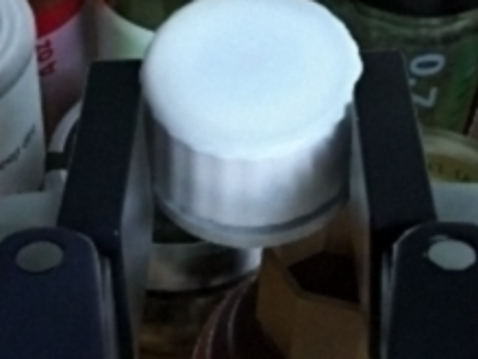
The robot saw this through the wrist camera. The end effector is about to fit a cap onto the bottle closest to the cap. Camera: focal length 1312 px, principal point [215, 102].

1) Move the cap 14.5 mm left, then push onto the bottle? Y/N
No. That move goes the wrong way. Swing the cap's back end 3° right and 7° away from the camera, pivoting on its lower end. Move the cap 14.5 mm right. Then guide it straight on.
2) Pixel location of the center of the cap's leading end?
[252, 154]
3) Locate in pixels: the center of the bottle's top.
[346, 241]
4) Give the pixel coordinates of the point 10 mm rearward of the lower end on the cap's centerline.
[251, 109]
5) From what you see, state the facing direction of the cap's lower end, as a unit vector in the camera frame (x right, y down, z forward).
[0.04, 0.61, 0.79]
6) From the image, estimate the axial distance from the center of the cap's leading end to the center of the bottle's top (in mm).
16.5
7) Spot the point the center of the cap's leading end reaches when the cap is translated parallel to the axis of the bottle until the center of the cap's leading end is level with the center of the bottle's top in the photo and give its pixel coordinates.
[246, 230]
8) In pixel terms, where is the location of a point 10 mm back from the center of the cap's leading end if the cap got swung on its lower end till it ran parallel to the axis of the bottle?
[256, 103]
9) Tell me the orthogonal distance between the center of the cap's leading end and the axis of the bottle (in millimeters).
14.5
